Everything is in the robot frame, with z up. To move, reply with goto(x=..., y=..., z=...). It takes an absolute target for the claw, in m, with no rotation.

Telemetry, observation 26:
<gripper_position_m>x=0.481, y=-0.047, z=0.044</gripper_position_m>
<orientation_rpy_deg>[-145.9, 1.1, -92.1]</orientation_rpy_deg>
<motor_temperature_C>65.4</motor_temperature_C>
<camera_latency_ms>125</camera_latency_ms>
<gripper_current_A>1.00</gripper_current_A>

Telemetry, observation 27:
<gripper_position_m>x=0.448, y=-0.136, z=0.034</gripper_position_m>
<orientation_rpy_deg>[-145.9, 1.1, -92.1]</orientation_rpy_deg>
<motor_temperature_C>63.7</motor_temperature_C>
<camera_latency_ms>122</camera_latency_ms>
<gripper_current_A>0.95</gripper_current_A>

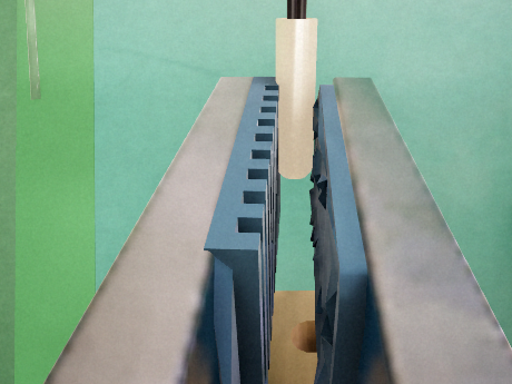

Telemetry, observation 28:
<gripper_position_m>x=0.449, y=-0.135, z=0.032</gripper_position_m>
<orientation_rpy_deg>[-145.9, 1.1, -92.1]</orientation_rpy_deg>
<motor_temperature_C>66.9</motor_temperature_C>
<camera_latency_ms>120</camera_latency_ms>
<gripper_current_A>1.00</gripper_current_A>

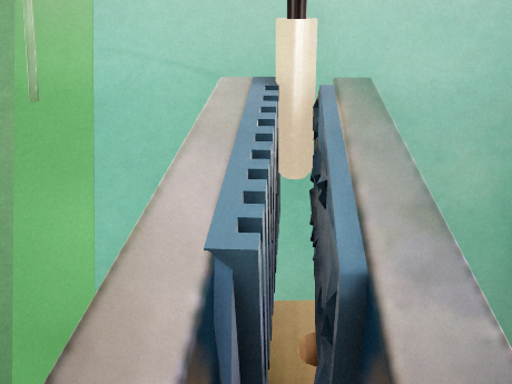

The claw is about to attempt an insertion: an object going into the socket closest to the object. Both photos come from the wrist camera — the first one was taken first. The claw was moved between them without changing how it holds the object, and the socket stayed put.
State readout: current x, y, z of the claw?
x=0.449, y=-0.135, z=0.032

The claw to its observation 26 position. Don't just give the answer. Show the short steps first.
Now at x=0.449, y=-0.135, z=0.032
Move by x=0.032, y=0.088, z=0.012
x: 0.449 + 0.032 = 0.481
y: -0.135 + 0.088 = -0.047
z: 0.032 + 0.012 = 0.044
=> goto(x=0.481, y=-0.047, z=0.044)
